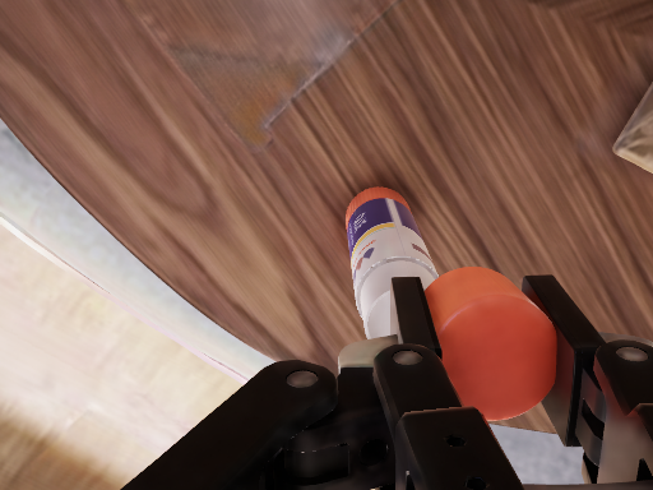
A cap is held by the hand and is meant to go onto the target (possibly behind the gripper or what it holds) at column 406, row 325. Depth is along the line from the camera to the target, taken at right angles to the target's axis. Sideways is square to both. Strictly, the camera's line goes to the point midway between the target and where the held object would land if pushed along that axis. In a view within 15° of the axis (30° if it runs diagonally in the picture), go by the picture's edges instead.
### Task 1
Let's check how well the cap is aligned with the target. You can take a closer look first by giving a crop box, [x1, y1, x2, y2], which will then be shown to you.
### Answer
[300, 140, 610, 450]
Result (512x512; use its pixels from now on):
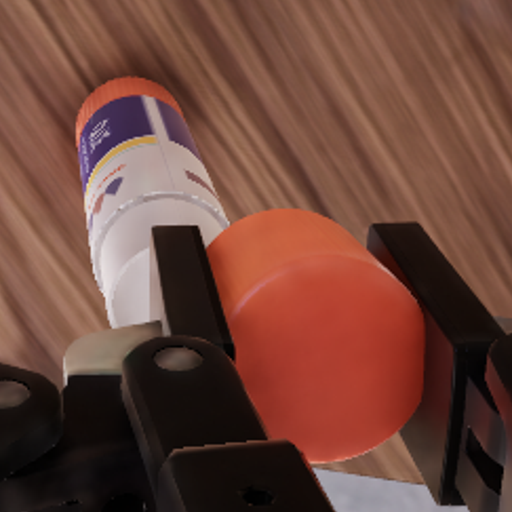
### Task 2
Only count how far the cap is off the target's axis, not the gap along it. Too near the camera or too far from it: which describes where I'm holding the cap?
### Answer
Too near the camera.
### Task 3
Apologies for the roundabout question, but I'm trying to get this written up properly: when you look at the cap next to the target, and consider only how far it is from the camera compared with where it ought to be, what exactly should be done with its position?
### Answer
Move it farther from the camera
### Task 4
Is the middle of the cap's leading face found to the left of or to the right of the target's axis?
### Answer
right
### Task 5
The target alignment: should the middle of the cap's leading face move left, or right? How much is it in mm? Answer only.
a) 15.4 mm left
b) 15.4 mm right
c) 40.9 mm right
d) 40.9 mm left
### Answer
a
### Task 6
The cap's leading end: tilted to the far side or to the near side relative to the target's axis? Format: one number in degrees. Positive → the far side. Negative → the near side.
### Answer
8
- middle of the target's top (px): (177, 305)
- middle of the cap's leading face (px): (281, 300)
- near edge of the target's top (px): (154, 244)
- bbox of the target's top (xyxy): [107, 240, 247, 367]
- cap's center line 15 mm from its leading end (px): (305, 335)
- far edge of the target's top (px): (198, 363)
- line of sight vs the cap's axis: 21°
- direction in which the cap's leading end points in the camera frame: [-0.01, -0.19, 0.98]
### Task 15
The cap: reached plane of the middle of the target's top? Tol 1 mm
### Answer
no
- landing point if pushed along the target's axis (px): (244, 220)
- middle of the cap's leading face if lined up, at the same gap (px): (201, 396)
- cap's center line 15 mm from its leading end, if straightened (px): (305, 351)
